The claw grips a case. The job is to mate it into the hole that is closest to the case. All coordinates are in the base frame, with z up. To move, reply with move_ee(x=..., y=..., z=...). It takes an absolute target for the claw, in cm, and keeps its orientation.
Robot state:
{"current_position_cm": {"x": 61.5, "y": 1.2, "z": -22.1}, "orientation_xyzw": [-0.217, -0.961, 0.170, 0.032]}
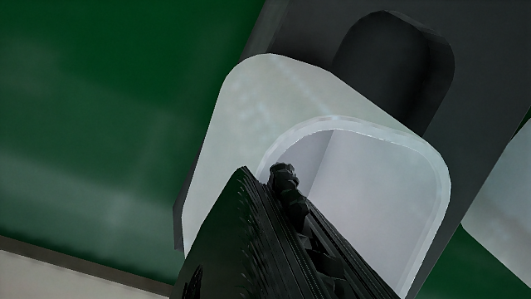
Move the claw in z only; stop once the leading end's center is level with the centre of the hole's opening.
move_ee(x=61.5, y=1.2, z=-22.5)
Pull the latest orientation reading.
[-0.217, -0.961, 0.170, 0.032]
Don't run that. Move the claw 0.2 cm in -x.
move_ee(x=61.3, y=1.2, z=-22.1)
